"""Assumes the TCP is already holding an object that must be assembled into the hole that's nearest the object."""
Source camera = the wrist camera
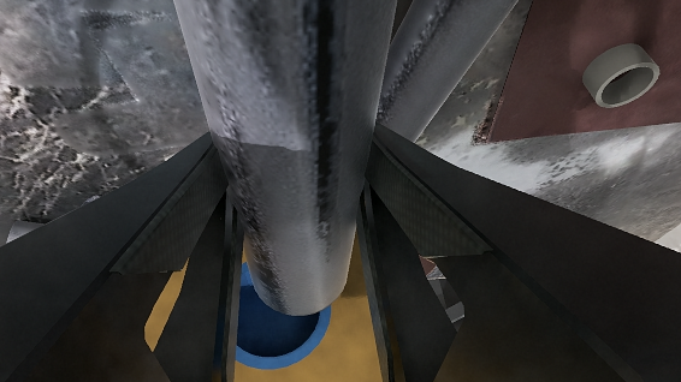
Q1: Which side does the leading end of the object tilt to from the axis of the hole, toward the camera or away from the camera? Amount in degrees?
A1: 0°

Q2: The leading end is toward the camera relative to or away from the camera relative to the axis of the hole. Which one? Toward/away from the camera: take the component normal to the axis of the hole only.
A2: Away

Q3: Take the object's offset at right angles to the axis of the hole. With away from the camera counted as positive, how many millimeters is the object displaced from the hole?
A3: 6 mm

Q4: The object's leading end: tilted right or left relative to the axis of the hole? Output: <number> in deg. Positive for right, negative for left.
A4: -1

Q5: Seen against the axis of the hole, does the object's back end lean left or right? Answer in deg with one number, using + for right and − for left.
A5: +1

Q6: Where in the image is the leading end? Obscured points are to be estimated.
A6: (299, 269)

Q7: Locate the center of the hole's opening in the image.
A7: (271, 307)

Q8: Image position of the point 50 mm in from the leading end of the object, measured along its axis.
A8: (295, 174)

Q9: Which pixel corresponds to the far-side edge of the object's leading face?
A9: (292, 229)

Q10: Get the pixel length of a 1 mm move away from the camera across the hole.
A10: 2.7

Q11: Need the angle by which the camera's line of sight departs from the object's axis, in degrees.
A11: 26°

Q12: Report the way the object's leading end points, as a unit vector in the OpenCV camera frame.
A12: [-0.02, 0.56, 0.83]

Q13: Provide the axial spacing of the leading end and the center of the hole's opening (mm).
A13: 14 mm

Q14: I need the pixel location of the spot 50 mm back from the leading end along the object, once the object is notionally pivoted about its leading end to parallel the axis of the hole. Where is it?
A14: (292, 175)

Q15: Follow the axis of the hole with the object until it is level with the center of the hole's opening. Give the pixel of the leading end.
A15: (301, 286)

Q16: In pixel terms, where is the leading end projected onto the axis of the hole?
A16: (268, 291)
